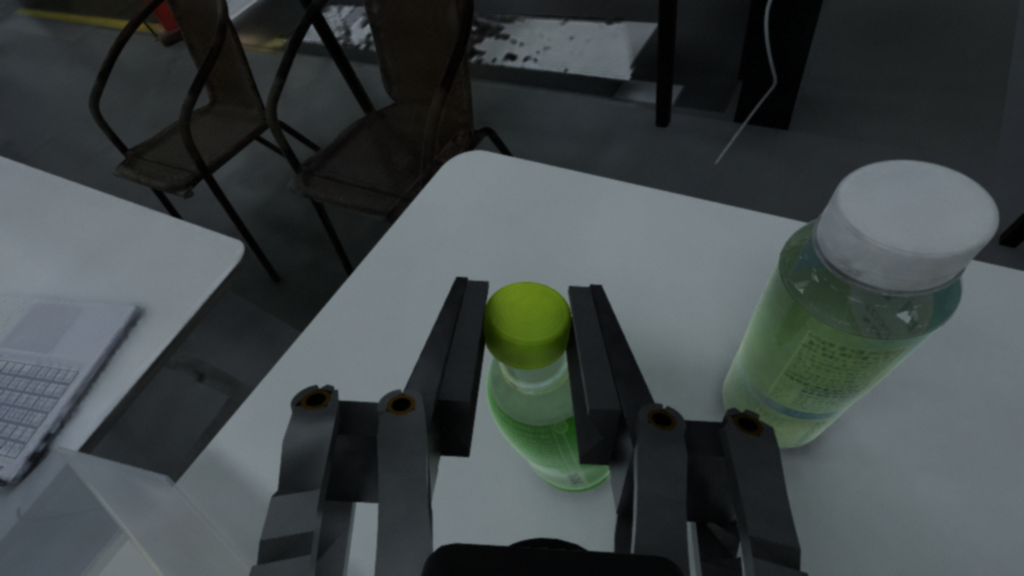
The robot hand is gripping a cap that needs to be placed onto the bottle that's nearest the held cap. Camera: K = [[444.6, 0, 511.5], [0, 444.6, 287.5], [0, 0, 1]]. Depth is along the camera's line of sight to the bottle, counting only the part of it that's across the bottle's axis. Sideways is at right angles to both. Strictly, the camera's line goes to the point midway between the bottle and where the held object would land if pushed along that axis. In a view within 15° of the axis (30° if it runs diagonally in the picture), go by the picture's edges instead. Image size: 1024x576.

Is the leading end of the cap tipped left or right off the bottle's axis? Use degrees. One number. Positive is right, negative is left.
-18

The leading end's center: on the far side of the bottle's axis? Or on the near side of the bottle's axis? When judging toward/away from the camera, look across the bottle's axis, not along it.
Near side

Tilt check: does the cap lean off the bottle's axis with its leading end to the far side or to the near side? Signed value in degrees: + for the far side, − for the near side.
-6

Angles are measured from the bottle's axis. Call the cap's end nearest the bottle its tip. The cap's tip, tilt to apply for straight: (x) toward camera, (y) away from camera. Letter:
y
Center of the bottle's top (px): (528, 341)
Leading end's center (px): (526, 334)
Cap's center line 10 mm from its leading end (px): (527, 315)
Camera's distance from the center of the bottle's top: 17.6 cm
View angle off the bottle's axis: 29°
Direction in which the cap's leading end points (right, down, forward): [-0.03, 0.71, 0.70]
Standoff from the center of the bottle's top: 14.3 mm
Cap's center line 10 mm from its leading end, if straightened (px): (520, 320)
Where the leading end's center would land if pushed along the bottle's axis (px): (533, 351)
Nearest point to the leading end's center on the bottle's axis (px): (520, 323)
